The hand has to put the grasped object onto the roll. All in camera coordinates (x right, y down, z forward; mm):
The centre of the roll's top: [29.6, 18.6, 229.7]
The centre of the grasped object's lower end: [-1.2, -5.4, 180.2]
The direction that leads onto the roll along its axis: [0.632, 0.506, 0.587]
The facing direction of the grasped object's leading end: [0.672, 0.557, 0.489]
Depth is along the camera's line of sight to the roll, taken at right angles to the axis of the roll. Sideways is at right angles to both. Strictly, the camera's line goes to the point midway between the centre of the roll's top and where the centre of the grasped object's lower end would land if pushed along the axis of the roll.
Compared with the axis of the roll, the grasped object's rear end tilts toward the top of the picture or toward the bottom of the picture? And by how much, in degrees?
1° up
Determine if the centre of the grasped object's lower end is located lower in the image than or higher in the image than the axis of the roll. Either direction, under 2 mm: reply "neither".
neither
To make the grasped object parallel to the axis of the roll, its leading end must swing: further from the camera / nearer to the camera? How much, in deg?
7° further
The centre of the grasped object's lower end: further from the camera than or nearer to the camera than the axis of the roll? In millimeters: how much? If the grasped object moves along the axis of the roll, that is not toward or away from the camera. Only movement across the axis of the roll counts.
17.2 mm nearer
